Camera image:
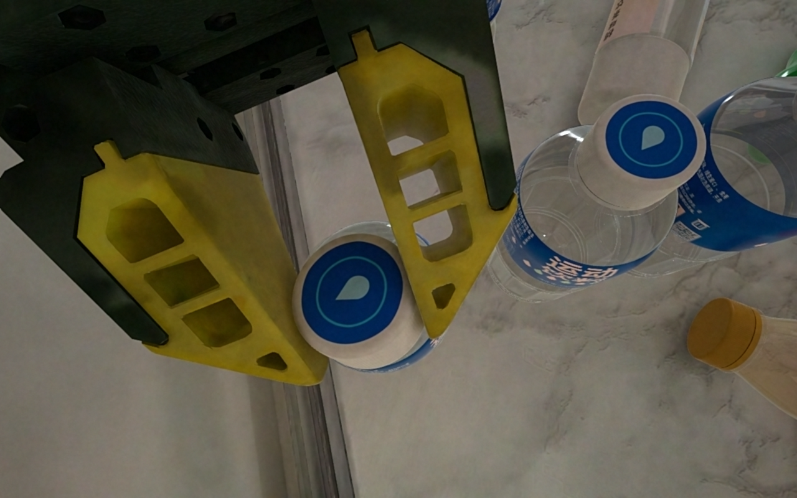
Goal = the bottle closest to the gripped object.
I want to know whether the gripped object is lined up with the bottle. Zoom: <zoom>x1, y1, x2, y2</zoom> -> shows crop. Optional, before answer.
<zoom>240, 170, 500, 430</zoom>
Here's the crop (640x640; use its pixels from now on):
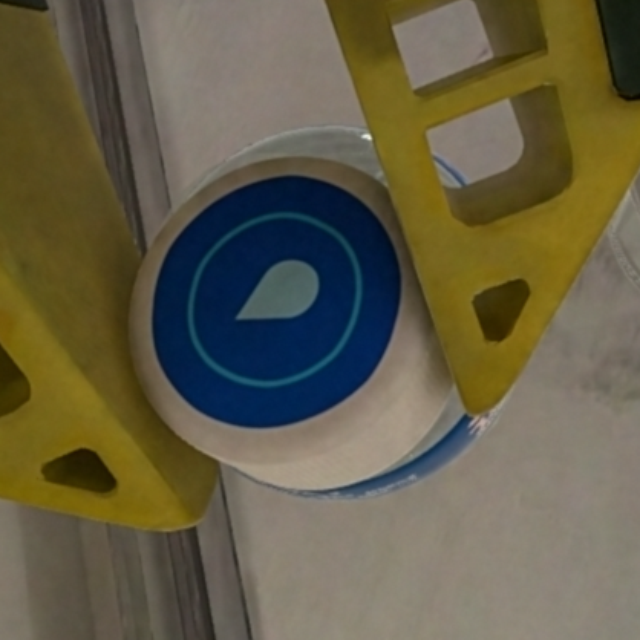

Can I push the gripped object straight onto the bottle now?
No. Tilt the gripped object's rear end 5.6 degrees right and 10.9 degrees toward the bottom of the picture, pivoting on its leading end. Shift the gripped object 9.3 mm left and 10.7 mm toward the top of the picture. Then push it straight on.
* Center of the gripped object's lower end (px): (319, 340)
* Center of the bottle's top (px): (258, 257)
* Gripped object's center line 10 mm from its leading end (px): (290, 313)
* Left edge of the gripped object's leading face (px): (184, 345)
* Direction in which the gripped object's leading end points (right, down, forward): [0.22, 0.40, 0.89]
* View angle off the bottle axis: 17.2 degrees
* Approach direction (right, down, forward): [0.12, 0.22, 0.97]
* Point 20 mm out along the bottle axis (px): (208, 225)
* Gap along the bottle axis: 9.3 mm
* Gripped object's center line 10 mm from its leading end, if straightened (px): (299, 332)
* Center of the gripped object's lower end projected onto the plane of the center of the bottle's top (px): (334, 347)
